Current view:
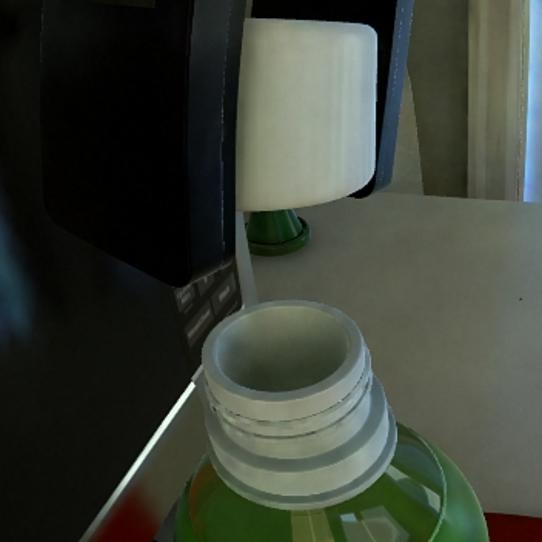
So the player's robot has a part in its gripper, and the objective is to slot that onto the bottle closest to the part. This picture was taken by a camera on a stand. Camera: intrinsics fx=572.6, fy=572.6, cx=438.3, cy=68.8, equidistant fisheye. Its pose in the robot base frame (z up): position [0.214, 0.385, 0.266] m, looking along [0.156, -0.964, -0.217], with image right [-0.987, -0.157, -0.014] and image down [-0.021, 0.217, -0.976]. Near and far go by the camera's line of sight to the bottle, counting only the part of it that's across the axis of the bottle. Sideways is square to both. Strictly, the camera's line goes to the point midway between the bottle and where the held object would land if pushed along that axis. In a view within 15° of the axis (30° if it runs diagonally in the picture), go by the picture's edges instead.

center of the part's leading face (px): [243, 175]
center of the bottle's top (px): [281, 344]
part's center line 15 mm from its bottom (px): [243, 41]
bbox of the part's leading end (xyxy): [112, 148, 373, 215]
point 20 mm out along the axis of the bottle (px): [261, 230]
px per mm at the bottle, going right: 6.5
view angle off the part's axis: 76°
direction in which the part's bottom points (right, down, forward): [-0.04, 1.00, 0.05]
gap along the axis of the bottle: 31.8 mm
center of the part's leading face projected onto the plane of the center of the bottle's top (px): [280, 383]

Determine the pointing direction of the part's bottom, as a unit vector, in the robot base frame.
[0.03, 0.17, -0.99]

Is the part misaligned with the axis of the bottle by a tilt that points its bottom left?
yes

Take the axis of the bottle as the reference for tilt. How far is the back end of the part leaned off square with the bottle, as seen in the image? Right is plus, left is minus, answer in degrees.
6°

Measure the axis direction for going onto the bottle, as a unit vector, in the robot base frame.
[0.00, 0.00, -1.00]

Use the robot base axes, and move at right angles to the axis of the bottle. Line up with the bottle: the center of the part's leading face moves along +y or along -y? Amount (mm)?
-y, 8.1 mm

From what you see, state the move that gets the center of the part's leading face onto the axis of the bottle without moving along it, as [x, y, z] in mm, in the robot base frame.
[3.2, -8.1, 0.0]

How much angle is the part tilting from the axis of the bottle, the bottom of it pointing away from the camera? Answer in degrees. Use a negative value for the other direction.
-8

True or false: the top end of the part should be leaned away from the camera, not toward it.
False

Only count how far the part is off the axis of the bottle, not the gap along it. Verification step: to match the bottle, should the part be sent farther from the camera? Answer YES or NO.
YES
